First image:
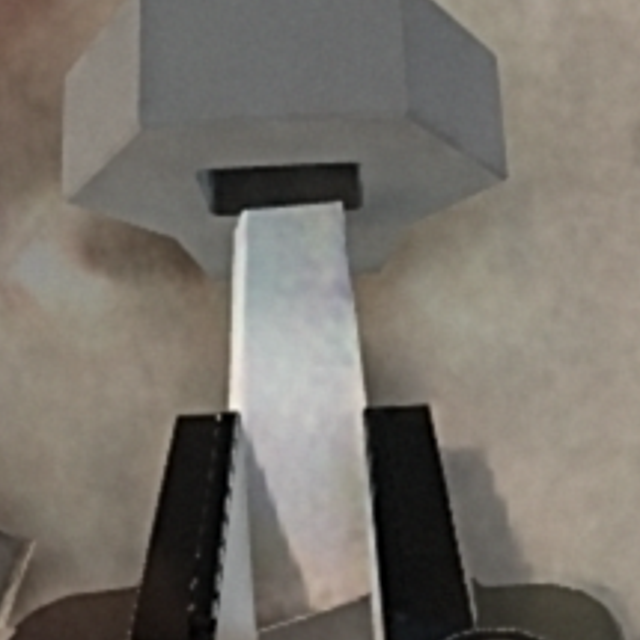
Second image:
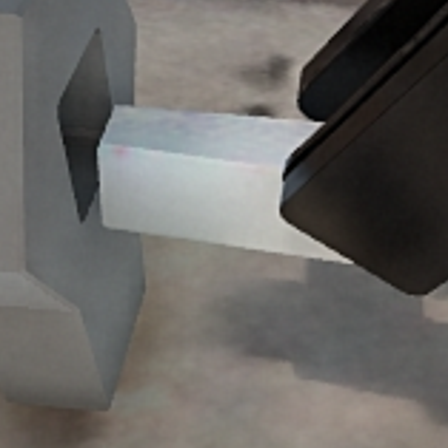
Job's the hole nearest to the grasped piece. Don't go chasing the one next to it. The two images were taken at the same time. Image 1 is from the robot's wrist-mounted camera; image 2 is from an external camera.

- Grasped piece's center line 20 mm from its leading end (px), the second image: [269, 182]
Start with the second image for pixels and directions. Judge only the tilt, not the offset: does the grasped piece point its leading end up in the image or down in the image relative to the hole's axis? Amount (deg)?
Up, 1°
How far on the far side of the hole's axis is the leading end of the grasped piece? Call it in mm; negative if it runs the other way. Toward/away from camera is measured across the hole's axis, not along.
3.7
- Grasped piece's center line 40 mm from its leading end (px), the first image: [305, 580]
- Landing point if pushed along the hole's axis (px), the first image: [286, 206]
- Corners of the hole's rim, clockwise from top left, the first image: [193, 169], [366, 161], [362, 209], [211, 217]
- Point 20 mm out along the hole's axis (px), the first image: [290, 378]
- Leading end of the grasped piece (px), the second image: [104, 165]
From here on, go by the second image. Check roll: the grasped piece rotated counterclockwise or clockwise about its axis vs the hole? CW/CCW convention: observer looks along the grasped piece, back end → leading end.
Clockwise
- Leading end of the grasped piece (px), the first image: [286, 214]
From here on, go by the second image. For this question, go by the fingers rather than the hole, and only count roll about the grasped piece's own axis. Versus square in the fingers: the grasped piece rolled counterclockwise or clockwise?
Clockwise
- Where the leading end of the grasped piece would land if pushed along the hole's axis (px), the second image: [97, 164]
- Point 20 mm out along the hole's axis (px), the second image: [261, 140]
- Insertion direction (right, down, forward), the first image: [-0.05, -0.98, 0.20]
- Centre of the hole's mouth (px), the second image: [90, 125]
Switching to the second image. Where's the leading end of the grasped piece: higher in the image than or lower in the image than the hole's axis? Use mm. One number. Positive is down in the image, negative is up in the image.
4.5
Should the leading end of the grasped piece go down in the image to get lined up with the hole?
No
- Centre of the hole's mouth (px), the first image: [283, 190]
